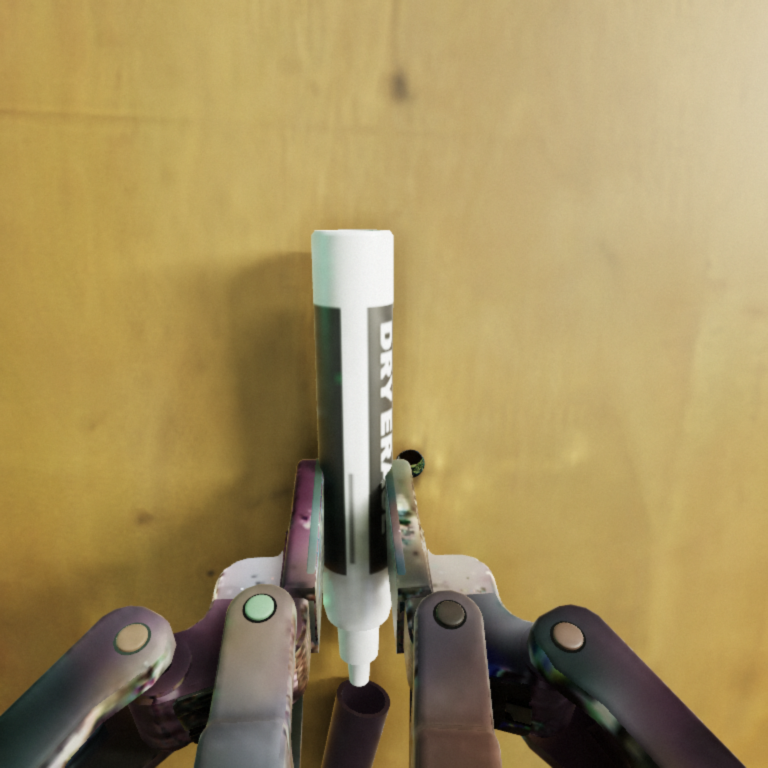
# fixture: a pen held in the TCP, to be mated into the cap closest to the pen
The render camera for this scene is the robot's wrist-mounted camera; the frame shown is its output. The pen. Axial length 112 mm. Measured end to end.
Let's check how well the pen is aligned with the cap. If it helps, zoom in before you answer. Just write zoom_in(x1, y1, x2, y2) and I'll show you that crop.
zoom_in(240, 560, 430, 750)
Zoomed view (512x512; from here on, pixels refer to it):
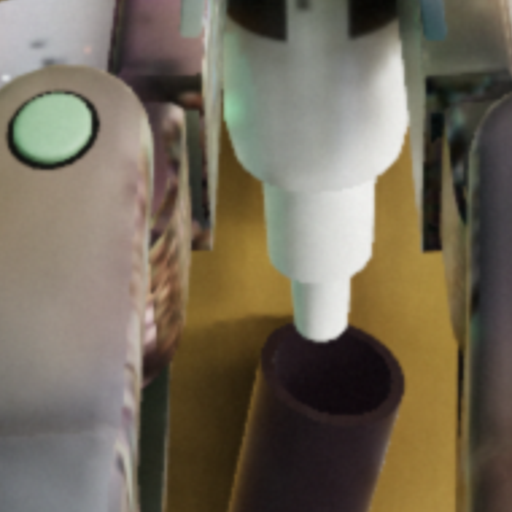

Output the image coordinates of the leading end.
(321, 321)

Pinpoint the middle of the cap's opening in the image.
(332, 370)

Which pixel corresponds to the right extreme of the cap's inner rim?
(391, 387)

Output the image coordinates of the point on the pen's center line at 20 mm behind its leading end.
(318, 140)

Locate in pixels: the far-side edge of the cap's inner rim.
(342, 331)

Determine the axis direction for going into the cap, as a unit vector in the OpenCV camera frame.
[-0.22, 0.96, 0.19]

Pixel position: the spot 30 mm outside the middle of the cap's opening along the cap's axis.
(401, 94)

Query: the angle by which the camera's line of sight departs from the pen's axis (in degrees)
48.9

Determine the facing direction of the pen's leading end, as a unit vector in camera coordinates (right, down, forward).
[0.00, 0.96, 0.26]

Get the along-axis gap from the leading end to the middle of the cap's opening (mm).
5.8

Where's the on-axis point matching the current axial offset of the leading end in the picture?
(345, 318)

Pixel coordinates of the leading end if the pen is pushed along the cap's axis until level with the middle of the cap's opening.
(308, 373)

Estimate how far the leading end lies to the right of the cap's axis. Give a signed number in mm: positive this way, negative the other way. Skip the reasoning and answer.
-2.2

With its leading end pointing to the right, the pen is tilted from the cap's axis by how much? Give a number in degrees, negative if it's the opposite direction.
12.2

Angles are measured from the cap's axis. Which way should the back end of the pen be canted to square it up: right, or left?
It should be canted right.

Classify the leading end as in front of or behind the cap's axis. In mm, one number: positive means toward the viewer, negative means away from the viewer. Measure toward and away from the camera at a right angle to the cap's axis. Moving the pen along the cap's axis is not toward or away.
1.5

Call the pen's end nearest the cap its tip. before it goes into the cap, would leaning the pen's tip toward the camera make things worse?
no

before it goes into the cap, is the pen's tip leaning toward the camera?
no

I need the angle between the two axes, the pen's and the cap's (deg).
13.6
